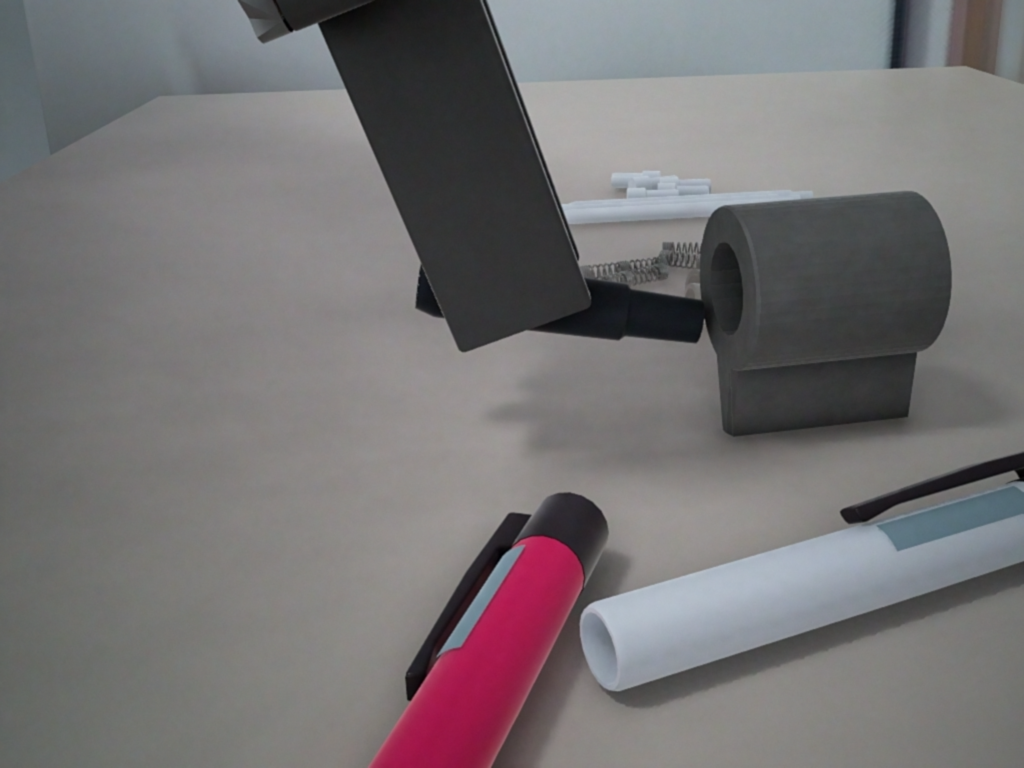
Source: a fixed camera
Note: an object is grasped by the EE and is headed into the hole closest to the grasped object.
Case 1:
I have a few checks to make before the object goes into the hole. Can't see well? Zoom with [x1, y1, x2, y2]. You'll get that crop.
[530, 180, 820, 470]
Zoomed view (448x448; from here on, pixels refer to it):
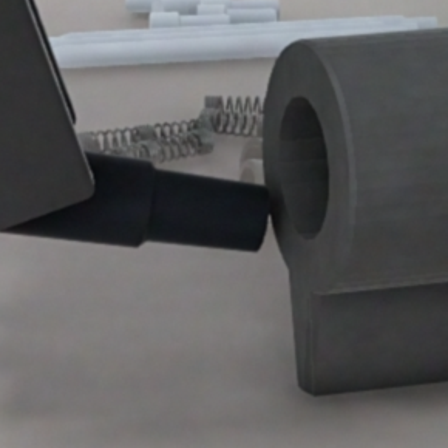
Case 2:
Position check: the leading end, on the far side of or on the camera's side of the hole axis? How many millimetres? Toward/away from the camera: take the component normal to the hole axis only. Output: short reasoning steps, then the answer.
Leading end at (259, 218), hole at (303, 168)
Gap along the axis ≈ 2.2 mm
Pushed straight in, it lands at (277, 217)
Its miss has a component of 29.3 px away from the camera
Scale that way ≈ 2.94 px/mm
Offset = 29.3 / 2.94 = 10.0 mm
Answer: far side, 10.0 mm
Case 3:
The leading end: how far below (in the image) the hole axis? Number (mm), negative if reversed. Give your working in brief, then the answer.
Leading end at (259, 218), hole at (303, 168)
Gap along the axis ≈ 2.2 mm
Pushed straight in, it lands at (277, 217)
Its miss has a component of 46.5 px down in the image
Scale that way ≈ 8.82 px/mm
Offset = 46.5 / 8.82 = 5.3 mm
Answer: +5.3
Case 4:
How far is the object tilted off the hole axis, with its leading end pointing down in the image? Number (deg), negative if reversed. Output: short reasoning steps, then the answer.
Leading end at (259, 218)
10 mm back along its center line: (175, 208)
If it were straight, that would be at (176, 226)
The difference has a component of 18.8 px up in the image
At about 8.67 px/mm, that's 18.8 / 8.67 = 2.2 mm
Its tail end leans asin(2.2 / 10) = 13° that way, so its leading end points down in the image
Answer: +13
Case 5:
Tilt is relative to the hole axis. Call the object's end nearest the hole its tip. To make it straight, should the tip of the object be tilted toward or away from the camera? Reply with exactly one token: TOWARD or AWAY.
AWAY
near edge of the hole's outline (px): (328, 164)
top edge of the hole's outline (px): (296, 95)
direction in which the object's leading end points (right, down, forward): [0.99, 0.12, 0.11]
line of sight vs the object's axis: 75°
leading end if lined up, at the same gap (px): (283, 169)
